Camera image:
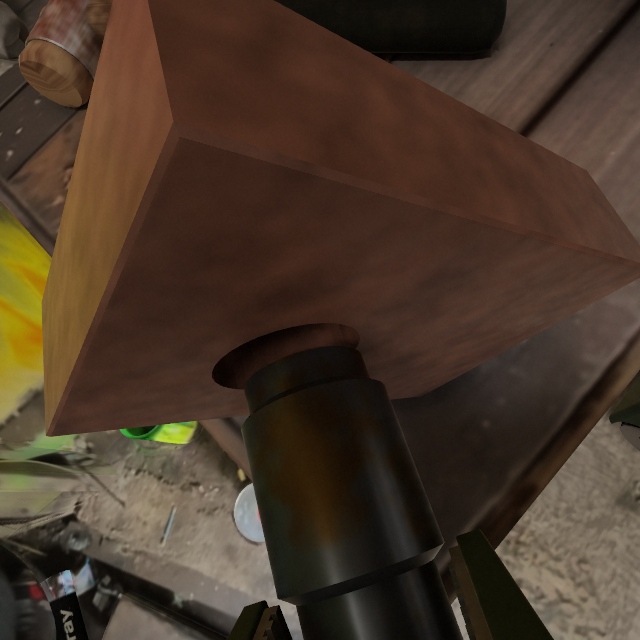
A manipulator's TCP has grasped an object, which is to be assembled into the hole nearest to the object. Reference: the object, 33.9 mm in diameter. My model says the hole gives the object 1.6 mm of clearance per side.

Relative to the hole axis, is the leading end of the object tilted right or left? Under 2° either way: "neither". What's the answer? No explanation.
neither
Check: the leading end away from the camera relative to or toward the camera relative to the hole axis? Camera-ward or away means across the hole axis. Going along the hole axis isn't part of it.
Toward
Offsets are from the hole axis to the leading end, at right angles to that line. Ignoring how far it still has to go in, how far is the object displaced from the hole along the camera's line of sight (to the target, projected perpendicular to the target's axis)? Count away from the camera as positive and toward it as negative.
-1.7 mm
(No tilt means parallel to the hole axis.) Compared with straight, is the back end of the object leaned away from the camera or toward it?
Toward the camera
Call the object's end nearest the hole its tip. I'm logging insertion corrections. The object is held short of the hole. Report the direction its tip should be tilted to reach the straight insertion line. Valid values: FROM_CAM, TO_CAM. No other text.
TO_CAM
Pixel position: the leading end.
(302, 368)
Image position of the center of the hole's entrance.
(288, 359)
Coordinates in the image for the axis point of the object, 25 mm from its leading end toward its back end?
(333, 472)
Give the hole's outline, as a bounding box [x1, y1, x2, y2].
[211, 322, 359, 389]
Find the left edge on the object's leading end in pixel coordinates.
(246, 384)
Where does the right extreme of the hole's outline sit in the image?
(360, 339)
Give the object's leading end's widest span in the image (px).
114
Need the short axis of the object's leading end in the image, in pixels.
42
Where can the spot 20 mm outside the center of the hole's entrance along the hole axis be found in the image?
(310, 439)
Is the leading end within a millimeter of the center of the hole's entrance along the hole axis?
No
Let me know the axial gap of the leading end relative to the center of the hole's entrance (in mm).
3.6
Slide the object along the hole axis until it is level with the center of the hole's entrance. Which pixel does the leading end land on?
(298, 354)
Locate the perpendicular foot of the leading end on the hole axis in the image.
(291, 373)
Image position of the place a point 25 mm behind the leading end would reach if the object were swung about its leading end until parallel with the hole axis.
(332, 473)
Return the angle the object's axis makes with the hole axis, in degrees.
2
